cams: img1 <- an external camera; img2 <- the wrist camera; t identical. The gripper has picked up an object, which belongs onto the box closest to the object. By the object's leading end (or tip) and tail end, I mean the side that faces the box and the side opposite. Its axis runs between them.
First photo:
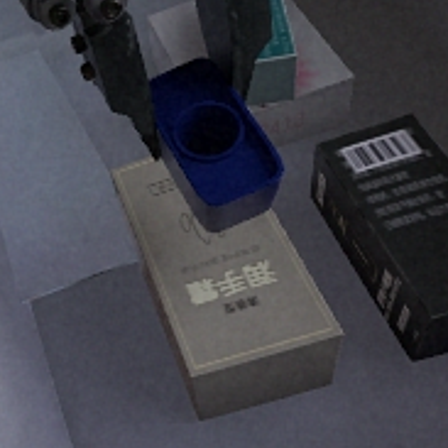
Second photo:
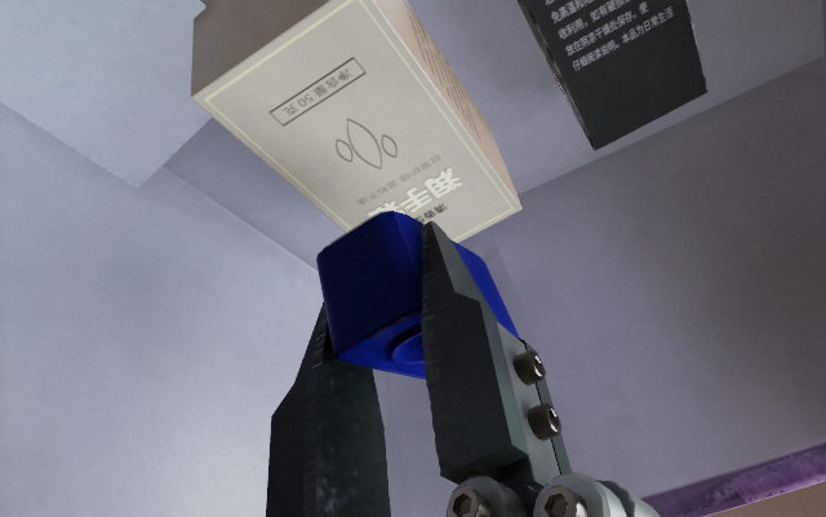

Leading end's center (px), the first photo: (206, 166)
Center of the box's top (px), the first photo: (210, 239)
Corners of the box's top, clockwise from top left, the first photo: (110, 168), (228, 129), (343, 333), (188, 375)
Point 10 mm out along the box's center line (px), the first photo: (209, 224)
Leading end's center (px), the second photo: (406, 256)
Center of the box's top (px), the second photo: (381, 162)
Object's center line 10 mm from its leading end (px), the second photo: (418, 292)
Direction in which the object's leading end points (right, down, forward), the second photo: [-0.28, -0.84, 0.46]
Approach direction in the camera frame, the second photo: [-0.19, -0.76, 0.62]
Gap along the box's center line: 38.1 mm
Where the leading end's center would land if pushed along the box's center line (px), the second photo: (380, 150)
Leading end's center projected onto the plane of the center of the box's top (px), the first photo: (212, 229)
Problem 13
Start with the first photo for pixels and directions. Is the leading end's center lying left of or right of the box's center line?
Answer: Right
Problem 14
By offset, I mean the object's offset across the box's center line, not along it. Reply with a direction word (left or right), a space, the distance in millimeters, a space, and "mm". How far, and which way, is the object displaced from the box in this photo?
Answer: right 0.9 mm
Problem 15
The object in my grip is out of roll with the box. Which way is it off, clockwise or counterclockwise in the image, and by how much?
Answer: Counterclockwise, by 7°.
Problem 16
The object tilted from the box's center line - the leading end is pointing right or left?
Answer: Left
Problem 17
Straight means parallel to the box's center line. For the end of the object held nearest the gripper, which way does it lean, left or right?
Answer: right
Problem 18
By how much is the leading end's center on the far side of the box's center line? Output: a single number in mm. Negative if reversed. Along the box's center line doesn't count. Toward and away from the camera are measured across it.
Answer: 4.3
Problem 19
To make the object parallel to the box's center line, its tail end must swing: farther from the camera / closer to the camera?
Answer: Farther
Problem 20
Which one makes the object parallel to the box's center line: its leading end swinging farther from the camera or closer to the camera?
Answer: Closer
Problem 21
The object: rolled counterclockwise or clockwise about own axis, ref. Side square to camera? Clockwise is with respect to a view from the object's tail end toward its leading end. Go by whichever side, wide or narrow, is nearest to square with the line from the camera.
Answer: Counterclockwise
